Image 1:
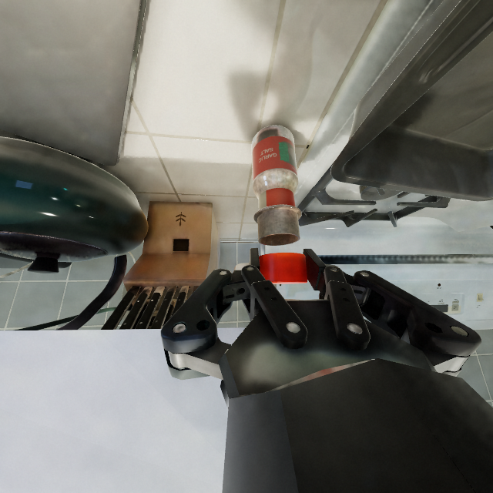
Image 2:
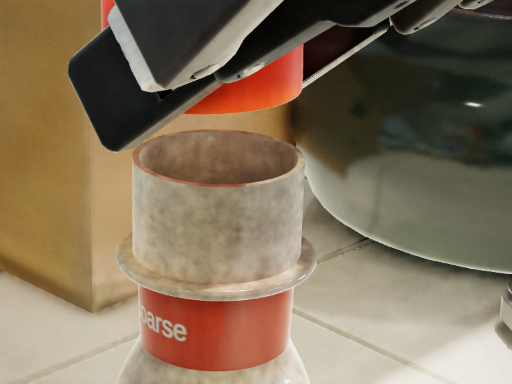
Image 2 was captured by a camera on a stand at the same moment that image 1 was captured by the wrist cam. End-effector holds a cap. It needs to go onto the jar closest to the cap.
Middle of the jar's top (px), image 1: [278, 240]
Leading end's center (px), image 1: [280, 257]
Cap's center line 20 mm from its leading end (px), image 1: [282, 279]
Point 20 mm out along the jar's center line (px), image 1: [280, 261]
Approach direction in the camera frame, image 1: [-0.02, -0.96, 0.27]
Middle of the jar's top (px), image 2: [218, 156]
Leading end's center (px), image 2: [203, 88]
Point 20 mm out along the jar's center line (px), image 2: [220, 67]
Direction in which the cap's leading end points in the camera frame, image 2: [-0.01, 0.94, 0.33]
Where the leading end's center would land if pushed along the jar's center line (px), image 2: [202, 154]
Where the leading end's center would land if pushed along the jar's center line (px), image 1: [279, 241]

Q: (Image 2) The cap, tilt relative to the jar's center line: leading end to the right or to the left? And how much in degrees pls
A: Right, 1.2 degrees

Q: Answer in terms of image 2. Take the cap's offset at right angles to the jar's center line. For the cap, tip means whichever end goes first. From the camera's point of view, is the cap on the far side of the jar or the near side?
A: The far side

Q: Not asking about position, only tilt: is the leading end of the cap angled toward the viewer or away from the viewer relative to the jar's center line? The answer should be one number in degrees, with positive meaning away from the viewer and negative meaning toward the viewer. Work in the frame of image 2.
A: -1.8

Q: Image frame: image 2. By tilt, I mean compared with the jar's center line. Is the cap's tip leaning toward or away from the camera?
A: It's leaning toward the camera.

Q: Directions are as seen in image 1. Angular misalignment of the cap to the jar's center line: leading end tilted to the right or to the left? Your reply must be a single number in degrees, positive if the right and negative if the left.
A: 1.0
